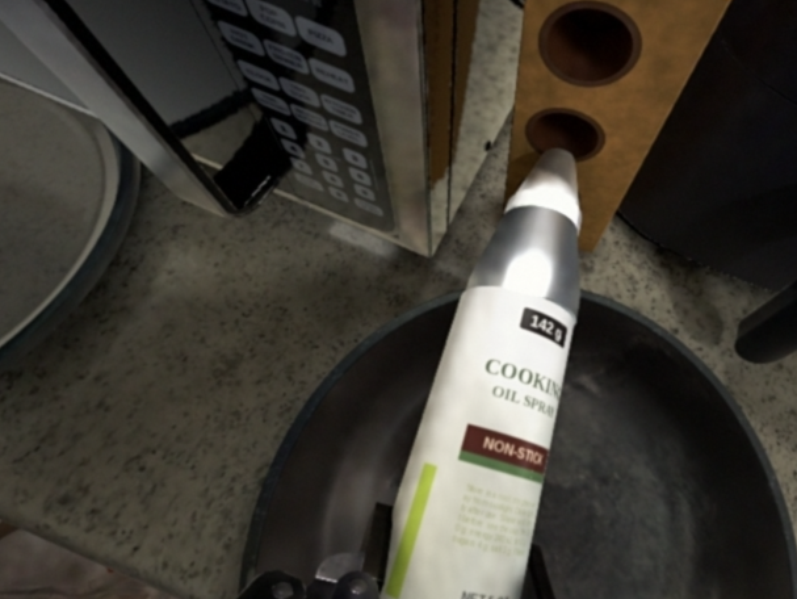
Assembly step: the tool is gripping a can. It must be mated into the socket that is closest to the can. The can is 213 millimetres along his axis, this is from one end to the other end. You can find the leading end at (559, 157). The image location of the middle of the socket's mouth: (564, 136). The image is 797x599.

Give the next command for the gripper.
Shift the can 9.0 mm towards the camera. Then push it straight in.
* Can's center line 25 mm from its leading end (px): (549, 193)
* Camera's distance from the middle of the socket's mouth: 24.8 cm
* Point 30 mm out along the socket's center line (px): (553, 181)
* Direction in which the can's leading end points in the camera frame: [0.25, -0.87, 0.42]
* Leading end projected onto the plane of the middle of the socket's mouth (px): (561, 147)
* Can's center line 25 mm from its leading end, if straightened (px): (550, 193)
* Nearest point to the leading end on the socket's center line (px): (562, 146)
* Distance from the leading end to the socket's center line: 9.0 mm
